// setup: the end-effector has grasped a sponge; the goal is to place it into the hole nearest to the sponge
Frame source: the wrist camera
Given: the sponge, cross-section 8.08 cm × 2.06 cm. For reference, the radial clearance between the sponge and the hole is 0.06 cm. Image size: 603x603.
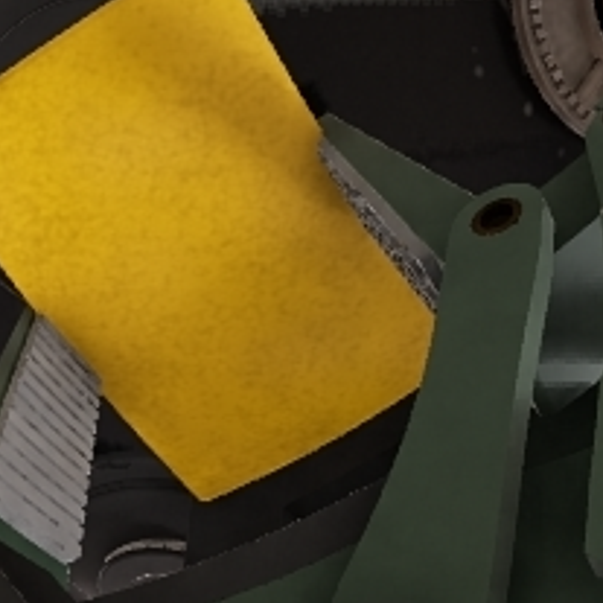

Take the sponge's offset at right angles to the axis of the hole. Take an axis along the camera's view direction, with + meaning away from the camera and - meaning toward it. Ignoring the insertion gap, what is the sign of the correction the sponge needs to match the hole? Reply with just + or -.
-

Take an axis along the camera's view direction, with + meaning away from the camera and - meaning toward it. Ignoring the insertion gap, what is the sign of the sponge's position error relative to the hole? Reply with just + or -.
+

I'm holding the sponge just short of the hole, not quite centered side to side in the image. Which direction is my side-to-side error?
Leftward.

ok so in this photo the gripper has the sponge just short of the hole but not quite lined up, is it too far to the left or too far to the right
too far to the left

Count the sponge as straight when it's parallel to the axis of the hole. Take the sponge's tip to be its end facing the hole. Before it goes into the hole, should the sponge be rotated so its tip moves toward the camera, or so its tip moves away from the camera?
It should be rotated so its tip moves toward the camera.

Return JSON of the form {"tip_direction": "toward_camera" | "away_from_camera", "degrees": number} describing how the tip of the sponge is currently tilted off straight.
{"tip_direction": "away_from_camera", "degrees": 5}

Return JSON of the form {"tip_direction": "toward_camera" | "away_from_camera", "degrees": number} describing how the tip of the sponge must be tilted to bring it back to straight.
{"tip_direction": "toward_camera", "degrees": 5}
